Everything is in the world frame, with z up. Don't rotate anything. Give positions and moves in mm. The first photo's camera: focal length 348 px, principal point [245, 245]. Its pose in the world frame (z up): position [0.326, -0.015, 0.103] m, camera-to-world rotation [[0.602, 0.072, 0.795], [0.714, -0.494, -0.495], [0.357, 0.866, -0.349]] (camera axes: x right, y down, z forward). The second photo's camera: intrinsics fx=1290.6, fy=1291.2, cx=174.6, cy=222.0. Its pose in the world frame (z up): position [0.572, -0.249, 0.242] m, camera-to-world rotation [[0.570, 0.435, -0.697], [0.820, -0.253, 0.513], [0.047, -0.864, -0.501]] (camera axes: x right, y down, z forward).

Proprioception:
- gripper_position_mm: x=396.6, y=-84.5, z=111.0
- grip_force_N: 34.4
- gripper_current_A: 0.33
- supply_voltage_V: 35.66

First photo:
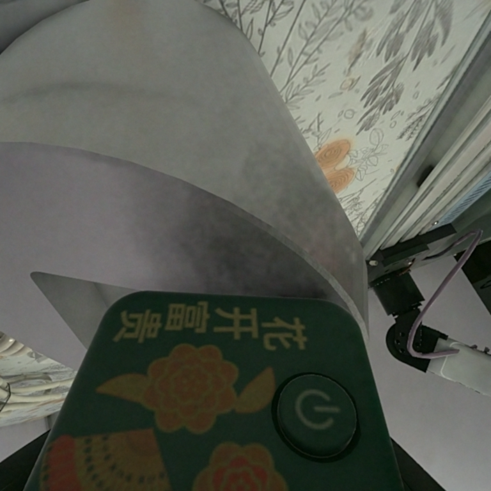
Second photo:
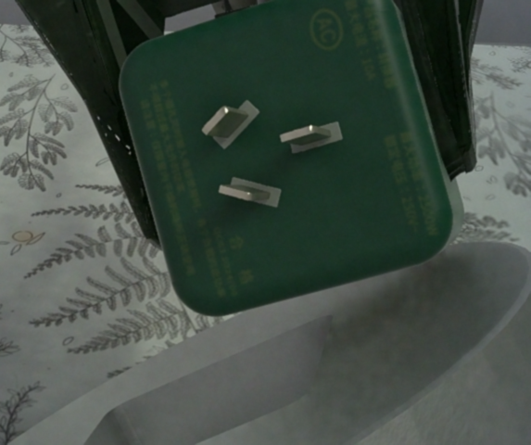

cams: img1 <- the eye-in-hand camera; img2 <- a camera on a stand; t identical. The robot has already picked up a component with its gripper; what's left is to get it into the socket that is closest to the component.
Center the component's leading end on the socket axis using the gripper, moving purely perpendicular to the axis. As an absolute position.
x=389.7, y=-120.4, z=97.4
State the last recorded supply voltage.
35.66 V
